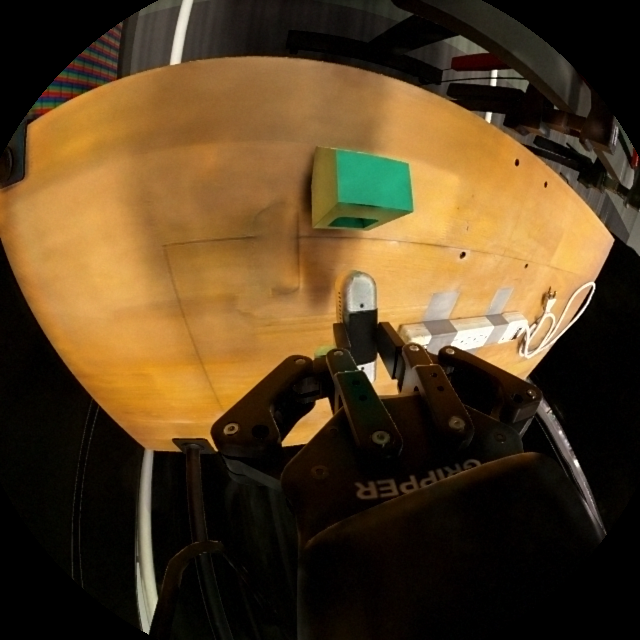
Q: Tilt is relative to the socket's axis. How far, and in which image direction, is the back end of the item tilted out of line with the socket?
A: 2° to the right

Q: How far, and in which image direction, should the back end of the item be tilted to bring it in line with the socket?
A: 2° to the left

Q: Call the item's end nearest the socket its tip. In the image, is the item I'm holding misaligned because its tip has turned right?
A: No

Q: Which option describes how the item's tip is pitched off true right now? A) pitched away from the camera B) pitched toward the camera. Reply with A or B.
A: B
